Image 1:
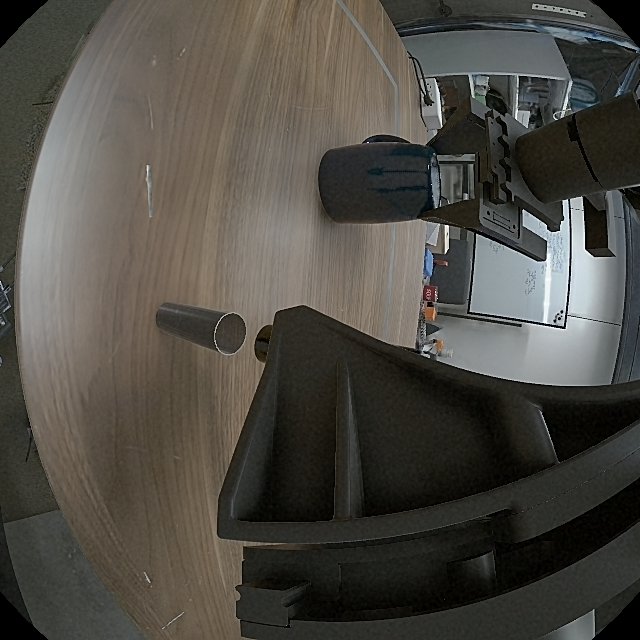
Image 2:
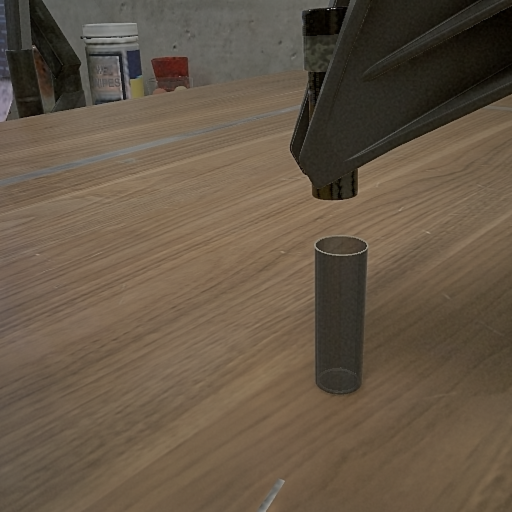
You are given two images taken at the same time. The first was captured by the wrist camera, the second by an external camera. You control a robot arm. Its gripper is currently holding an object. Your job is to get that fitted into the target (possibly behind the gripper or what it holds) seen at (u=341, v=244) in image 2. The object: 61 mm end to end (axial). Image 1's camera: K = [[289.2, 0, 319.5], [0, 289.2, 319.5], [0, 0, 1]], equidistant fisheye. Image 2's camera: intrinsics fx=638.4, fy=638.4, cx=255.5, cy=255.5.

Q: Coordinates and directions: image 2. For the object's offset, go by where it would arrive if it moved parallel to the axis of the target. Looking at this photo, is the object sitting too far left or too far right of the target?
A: It's sitting too far left.

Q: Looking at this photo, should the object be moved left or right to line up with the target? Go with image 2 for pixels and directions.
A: It should be moved right.

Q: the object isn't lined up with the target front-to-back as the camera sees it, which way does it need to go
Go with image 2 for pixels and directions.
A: forward, toward the camera

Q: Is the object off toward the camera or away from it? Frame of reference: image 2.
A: away

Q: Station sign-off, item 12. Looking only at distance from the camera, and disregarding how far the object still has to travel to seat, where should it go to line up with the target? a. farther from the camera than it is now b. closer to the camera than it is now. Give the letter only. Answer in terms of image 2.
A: b

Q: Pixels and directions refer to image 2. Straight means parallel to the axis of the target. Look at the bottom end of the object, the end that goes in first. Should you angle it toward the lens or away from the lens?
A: away

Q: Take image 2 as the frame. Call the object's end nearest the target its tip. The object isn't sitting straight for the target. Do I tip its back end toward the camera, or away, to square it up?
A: Toward

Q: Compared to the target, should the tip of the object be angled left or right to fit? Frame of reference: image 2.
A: Left.
